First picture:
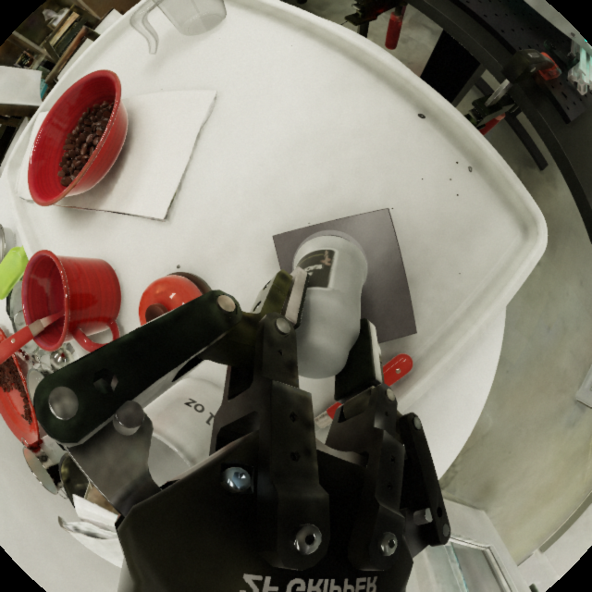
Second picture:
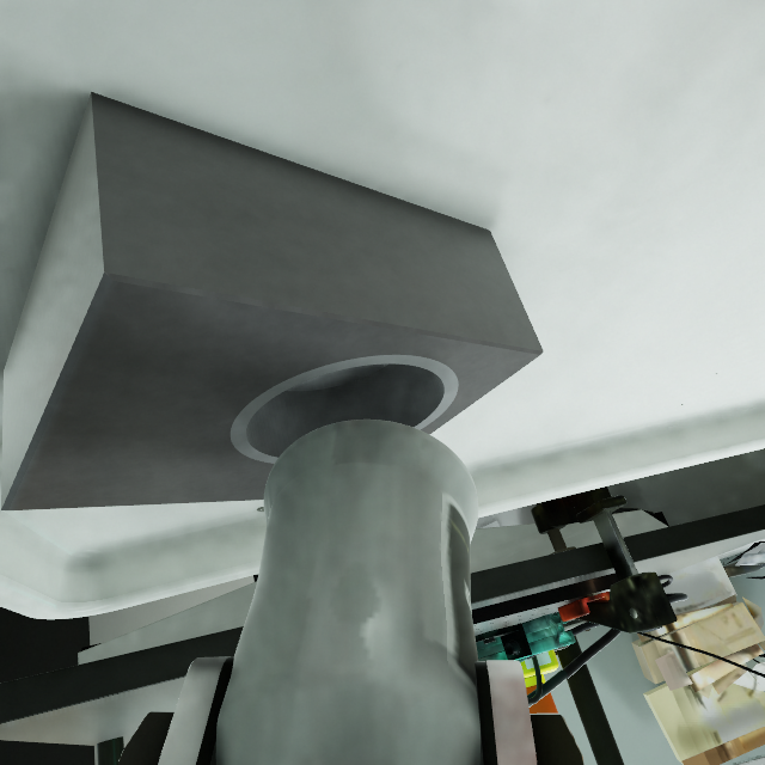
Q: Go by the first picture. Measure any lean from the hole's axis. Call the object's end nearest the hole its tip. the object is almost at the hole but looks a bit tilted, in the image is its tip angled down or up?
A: its tip is angled up.
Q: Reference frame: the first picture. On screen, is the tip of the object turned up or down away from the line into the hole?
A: up
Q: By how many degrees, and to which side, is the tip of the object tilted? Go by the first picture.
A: 8° to the right
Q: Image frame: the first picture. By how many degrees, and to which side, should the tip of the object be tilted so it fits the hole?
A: 8° to the left
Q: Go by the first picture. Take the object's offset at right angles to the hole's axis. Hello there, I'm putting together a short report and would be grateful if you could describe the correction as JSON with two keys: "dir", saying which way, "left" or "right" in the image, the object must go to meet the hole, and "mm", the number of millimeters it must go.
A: {"dir": "right", "mm": 1}
